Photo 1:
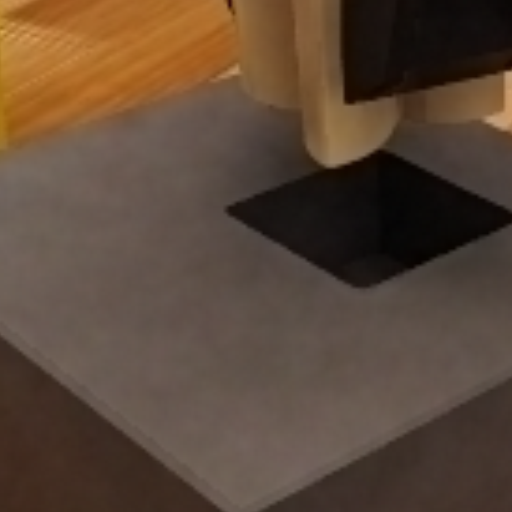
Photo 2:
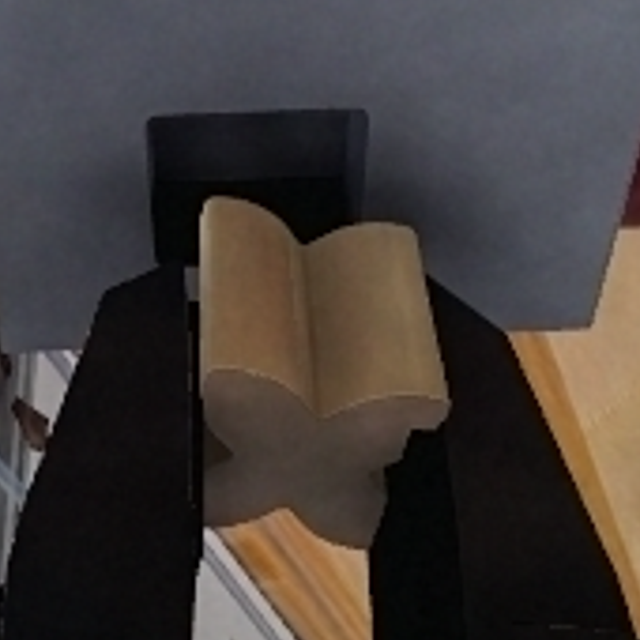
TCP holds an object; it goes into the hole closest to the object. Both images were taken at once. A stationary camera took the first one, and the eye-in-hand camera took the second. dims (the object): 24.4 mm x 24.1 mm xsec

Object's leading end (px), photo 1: (370, 98)
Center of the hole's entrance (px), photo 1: (371, 213)
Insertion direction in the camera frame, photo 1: [0.00, 0.94, 0.35]
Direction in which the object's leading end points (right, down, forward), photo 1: [0.06, 0.90, 0.43]
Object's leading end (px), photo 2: (287, 288)
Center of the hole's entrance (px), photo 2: (257, 191)
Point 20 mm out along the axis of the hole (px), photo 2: (268, 321)
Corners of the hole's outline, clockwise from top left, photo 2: (143, 115), (370, 106), (358, 259), (155, 268)
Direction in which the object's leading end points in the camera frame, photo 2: [0.00, -0.59, 0.81]
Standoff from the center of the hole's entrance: 13.6 mm
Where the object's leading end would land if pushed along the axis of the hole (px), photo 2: (278, 203)
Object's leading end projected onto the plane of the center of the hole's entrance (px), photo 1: (370, 200)
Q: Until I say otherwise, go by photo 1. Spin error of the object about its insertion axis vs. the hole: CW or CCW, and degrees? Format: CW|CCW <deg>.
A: CW 13
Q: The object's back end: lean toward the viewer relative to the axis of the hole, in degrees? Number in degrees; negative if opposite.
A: 5
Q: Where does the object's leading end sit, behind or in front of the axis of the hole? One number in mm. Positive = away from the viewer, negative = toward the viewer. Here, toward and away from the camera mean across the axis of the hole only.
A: 3.5
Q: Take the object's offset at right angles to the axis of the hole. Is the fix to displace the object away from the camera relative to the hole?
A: No
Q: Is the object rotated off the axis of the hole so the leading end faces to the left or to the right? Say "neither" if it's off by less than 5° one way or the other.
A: neither
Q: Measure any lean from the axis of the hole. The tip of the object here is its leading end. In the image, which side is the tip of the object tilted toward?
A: Right
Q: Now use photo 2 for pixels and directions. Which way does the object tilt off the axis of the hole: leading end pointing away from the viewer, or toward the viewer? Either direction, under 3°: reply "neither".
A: Away
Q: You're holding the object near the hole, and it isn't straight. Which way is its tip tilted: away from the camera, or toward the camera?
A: away
